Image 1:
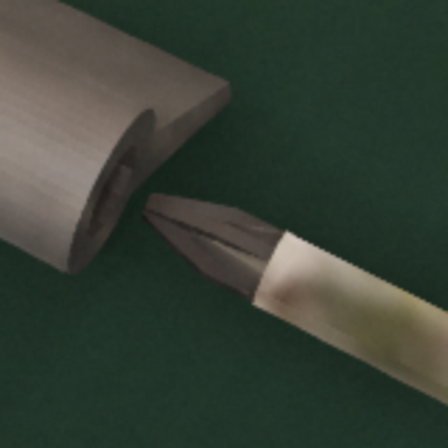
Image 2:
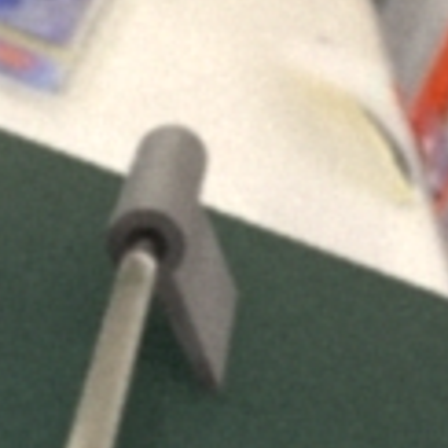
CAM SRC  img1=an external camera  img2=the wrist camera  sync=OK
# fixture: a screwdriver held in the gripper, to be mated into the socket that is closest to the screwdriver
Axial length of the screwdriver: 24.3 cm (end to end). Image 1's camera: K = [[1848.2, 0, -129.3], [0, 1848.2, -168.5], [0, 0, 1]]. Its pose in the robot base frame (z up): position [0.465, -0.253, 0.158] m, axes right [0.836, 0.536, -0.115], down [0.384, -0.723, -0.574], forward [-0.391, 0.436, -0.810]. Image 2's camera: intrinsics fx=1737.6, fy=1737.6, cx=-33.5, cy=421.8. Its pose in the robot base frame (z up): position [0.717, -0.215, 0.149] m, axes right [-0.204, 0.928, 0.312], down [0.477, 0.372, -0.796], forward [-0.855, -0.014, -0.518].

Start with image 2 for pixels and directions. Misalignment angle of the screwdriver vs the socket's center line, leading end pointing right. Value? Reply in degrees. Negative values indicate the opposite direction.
-1
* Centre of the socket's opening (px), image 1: [112, 191]
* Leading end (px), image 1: [146, 205]
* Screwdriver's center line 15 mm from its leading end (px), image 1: [335, 299]
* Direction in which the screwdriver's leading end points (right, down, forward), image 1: [-0.85, -0.38, 0.37]
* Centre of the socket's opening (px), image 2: [145, 245]
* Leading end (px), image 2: [144, 244]
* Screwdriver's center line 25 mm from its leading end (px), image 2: [129, 307]
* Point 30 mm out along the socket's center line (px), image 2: [124, 318]
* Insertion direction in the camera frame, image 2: [0.20, -0.48, 0.86]
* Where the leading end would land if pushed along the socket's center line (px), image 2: [147, 237]
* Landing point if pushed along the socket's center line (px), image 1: [110, 186]
